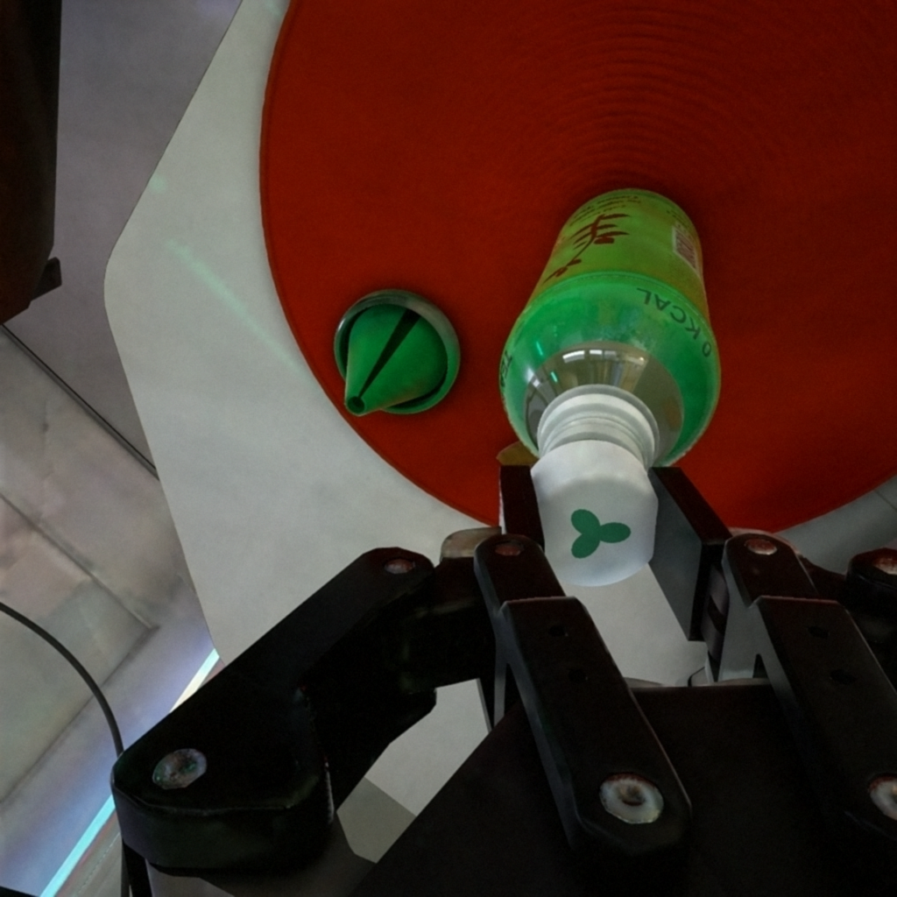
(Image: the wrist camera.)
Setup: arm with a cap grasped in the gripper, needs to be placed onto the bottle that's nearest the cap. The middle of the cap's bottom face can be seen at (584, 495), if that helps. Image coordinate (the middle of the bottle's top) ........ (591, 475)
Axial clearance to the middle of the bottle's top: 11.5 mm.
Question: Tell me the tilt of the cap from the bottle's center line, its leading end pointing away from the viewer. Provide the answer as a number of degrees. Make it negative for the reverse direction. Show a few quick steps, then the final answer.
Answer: Leading end at (584, 495)
10 mm back along its center line: (591, 517)
If it were straight, that would be at (580, 519)
The difference has a component of 2.5 px toward the viewer
At about 3.62 px/mm, that's 2.5 / 3.62 = 0.7 mm
Its tail end leans asin(0.7 / 10) = 4° that way, so its leading end points away from the viewer
=> +4
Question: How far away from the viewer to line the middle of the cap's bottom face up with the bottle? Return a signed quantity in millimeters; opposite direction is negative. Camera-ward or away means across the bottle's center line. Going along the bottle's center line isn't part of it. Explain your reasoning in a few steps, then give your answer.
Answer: Leading end at (584, 495), bottle at (591, 475)
Gap along the axis ≈ 11.5 mm
Pushed straight on, it lands at (589, 470)
Its miss has a component of 4.9 px toward the viewer
Scale that way ≈ 3.38 px/mm
Offset = 4.9 / 3.38 = 1.4 mm
=> +1.4
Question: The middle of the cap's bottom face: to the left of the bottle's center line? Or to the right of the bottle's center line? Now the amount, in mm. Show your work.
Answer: Leading end at (584, 495), bottle at (591, 475)
Gap along the axis ≈ 11.5 mm
Pushed straight on, it lands at (589, 470)
Its miss has a component of 3.1 px to the left
Scale that way ≈ 4.05 px/mm
Offset = 3.1 / 4.05 = 0.8 mm
=> 0.8 mm left
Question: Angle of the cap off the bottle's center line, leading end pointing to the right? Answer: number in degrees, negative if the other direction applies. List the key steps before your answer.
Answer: Leading end at (584, 495)
10 mm back along its center line: (591, 517)
If it were straight, that would be at (580, 519)
The difference has a component of 10.2 px to the right
At about 4.5 px/mm, that's 10.2 / 4.5 = 2.3 mm
Its tail end leans asin(2.3 / 10) = 13° that way, so its leading end points to the left
=> -13
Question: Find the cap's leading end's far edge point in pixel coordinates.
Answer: (577, 548)
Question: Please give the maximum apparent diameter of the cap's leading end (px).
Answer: 129
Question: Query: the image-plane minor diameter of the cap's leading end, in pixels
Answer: 109
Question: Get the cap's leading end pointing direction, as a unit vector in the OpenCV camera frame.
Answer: [0.01, -0.45, 0.89]
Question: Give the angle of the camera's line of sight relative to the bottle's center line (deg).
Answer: 32
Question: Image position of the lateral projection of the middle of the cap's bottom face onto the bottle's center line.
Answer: (587, 501)
